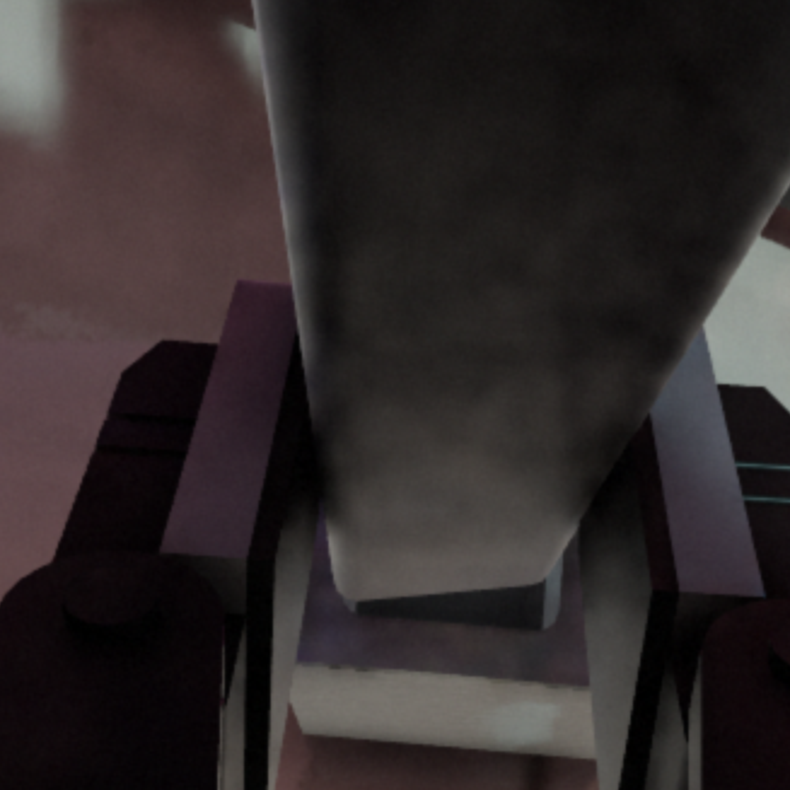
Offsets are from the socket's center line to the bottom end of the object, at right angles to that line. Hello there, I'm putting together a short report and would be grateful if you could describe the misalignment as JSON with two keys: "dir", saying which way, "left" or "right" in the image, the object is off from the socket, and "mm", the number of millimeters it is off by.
{"dir": "left", "mm": 3}
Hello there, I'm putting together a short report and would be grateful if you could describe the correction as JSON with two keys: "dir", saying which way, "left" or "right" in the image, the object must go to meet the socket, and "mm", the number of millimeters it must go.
{"dir": "right", "mm": 3}
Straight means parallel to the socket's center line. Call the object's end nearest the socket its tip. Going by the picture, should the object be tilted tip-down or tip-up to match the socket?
tip-down
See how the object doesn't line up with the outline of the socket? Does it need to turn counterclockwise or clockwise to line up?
clockwise
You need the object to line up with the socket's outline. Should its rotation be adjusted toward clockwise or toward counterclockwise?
It should be adjusted toward clockwise.
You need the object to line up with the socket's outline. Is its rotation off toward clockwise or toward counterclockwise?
It's off toward counterclockwise.
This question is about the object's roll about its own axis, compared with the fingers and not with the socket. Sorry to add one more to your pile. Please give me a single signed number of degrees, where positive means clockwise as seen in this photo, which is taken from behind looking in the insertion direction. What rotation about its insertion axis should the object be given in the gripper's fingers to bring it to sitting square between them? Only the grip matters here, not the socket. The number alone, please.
9
